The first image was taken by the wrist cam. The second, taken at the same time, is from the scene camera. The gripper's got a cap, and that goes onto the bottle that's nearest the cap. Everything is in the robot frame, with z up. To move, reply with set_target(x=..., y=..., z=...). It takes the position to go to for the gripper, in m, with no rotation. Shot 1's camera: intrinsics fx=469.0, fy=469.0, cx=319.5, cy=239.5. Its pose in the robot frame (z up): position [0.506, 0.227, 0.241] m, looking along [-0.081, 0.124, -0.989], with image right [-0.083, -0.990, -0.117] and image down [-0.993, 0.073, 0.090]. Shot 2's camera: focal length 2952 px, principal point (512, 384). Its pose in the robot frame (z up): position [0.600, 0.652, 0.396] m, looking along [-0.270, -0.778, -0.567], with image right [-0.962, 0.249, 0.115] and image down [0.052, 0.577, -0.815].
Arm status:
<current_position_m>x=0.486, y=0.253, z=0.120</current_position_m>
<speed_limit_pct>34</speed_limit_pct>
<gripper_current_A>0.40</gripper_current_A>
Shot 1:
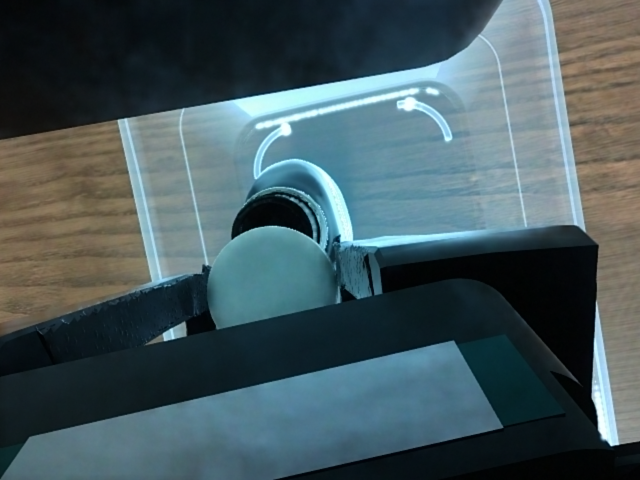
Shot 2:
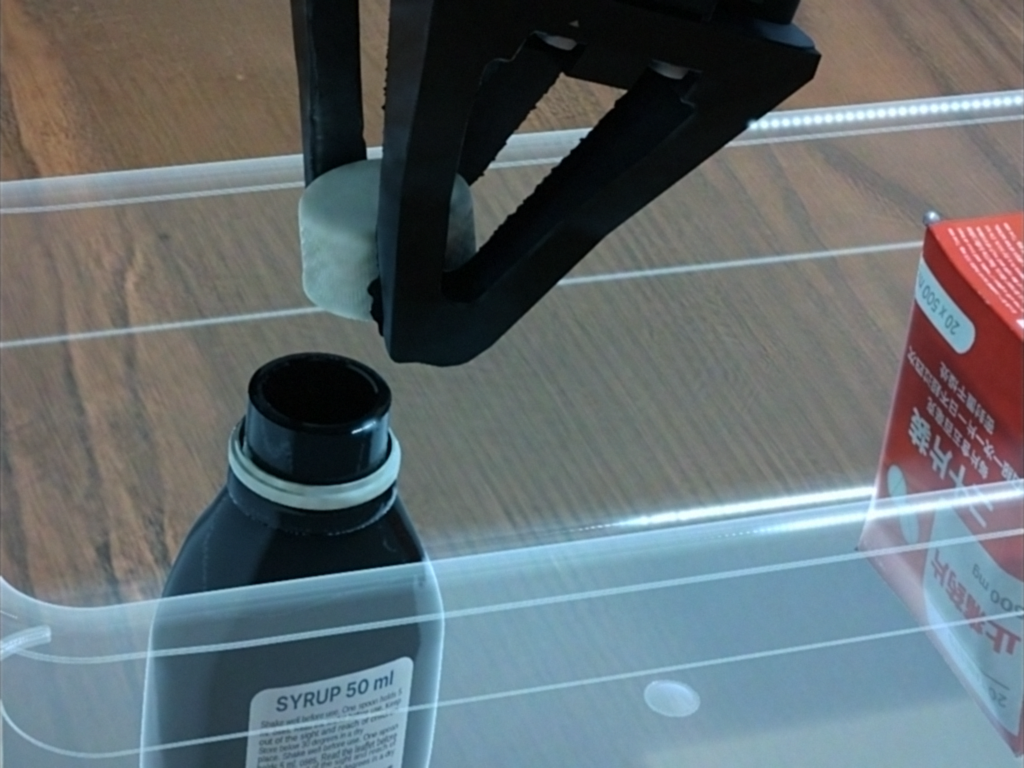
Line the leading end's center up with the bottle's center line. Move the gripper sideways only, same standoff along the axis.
set_target(x=0.498, y=0.258, z=0.120)
